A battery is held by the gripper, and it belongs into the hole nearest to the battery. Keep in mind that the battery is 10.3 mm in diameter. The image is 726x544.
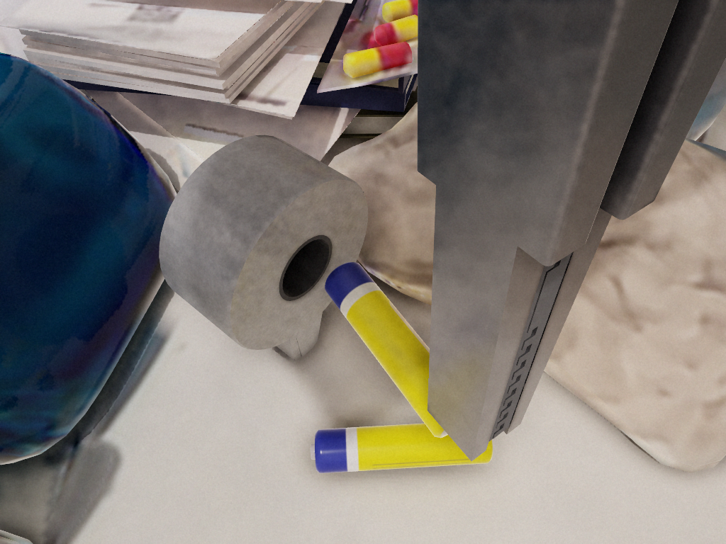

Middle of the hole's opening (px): (306, 268)
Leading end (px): (338, 272)
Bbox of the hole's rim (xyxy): [282, 239, 329, 297]
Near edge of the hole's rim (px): (292, 259)
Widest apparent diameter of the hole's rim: 67 px
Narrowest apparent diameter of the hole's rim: 32 px
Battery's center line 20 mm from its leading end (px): (387, 333)
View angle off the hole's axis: 61.6°
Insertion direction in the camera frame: [-0.77, -0.50, 0.39]
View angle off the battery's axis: 59.4°
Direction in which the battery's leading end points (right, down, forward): [-0.55, -0.68, 0.48]
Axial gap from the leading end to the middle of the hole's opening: 6.7 mm
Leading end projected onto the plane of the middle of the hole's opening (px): (318, 258)
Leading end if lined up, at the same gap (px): (327, 282)
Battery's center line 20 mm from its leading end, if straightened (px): (405, 317)

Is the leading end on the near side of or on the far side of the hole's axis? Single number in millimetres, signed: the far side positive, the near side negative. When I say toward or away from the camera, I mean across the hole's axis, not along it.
1.9

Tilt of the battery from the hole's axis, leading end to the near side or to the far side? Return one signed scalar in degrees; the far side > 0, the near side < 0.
6.4

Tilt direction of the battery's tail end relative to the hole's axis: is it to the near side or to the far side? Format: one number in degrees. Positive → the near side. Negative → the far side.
6.4

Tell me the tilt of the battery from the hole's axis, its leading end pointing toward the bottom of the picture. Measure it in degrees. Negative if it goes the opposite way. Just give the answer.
-15.5

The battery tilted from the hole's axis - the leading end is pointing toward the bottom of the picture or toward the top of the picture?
Up
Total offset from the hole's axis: 4.0 mm
